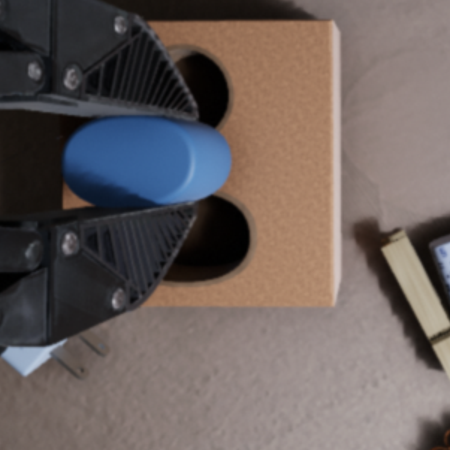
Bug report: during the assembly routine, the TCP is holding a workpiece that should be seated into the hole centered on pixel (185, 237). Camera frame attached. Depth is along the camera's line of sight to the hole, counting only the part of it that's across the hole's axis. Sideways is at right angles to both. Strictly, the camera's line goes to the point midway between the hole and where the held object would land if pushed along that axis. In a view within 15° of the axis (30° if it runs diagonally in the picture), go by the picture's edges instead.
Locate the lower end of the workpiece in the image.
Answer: (170, 161)
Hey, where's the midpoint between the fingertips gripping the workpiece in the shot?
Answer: (162, 161)
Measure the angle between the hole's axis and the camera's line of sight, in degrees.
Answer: 21.5 degrees
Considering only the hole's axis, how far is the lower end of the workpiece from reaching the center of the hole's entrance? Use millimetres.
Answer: 5 mm
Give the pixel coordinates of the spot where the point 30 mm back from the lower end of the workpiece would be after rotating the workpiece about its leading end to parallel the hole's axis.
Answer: (134, 170)
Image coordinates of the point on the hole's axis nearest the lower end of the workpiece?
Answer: (180, 240)
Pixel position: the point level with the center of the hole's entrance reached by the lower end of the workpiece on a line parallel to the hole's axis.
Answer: (175, 159)
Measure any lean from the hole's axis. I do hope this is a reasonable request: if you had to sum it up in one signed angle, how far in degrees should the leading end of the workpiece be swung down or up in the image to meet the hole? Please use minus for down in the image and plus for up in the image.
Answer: +5.2°
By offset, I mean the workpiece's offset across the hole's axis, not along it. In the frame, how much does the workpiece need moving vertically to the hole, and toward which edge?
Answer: 26 mm, toward the bottom edge
